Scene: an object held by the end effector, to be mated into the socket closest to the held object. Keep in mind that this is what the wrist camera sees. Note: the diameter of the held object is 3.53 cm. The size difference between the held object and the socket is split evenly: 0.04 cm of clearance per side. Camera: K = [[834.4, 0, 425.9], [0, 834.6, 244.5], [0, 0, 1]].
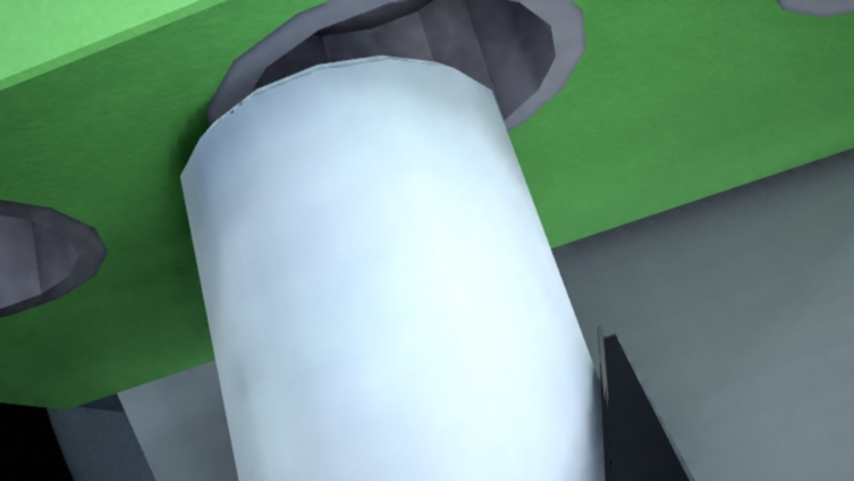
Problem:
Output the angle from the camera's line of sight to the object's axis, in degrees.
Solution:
60 degrees
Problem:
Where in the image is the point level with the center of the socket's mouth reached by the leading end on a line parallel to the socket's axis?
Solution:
(333, 113)
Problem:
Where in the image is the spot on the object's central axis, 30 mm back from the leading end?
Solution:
(414, 403)
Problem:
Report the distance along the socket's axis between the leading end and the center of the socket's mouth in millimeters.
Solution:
4 mm
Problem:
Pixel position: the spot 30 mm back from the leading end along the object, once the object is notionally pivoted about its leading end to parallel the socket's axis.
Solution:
(412, 407)
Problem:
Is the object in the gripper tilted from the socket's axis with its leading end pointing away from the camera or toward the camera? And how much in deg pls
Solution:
Away, 4 degrees
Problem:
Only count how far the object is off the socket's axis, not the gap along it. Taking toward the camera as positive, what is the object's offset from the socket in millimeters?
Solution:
1 mm
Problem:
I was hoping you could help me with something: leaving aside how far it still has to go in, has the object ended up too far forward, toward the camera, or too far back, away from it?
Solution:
forward
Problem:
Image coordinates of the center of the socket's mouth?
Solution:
(401, 97)
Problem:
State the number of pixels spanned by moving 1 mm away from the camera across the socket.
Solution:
4.2
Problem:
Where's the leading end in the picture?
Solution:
(342, 145)
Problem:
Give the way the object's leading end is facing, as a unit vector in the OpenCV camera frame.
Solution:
[-0.27, -0.89, 0.37]
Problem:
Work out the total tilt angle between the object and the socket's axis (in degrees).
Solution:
4 degrees
